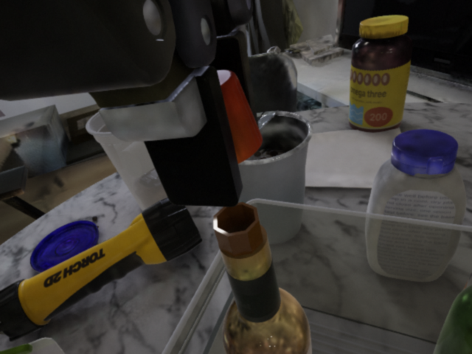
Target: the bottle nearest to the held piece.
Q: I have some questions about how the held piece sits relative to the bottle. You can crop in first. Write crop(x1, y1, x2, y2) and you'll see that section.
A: crop(130, 120, 320, 310)
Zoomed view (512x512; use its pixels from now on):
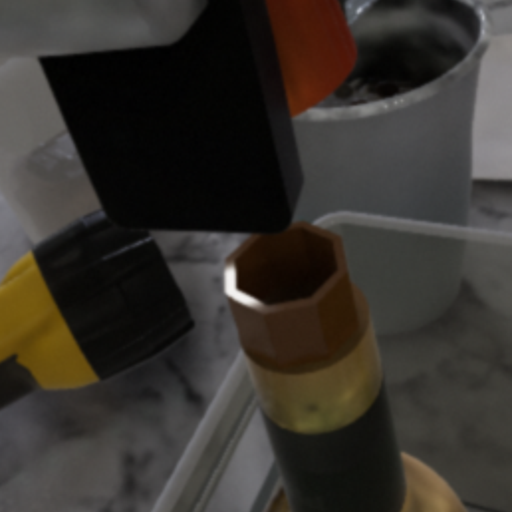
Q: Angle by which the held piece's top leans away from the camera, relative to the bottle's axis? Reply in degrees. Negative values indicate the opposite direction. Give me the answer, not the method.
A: 3.4
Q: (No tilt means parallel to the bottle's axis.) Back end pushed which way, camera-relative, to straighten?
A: Toward the camera.
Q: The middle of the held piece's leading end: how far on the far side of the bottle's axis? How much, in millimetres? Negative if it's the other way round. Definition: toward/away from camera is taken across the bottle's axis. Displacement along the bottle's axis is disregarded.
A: -5.2
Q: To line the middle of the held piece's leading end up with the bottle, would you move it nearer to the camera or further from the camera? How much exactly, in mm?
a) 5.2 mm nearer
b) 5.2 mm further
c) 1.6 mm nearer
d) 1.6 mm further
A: b
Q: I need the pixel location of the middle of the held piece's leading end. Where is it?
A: [260, 79]
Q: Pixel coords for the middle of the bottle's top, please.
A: [285, 264]
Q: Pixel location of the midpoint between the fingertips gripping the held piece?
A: [241, 132]
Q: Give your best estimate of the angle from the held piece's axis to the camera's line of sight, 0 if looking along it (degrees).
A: 63.7
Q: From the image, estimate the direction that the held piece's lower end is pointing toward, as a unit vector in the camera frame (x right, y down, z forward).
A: [0.30, 0.79, 0.53]
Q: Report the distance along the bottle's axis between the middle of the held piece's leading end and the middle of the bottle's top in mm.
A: 33.6 mm
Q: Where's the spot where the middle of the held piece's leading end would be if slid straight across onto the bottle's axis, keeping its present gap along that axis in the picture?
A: [232, 64]
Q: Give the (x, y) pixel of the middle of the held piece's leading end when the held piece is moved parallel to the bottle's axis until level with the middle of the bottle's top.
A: [309, 285]
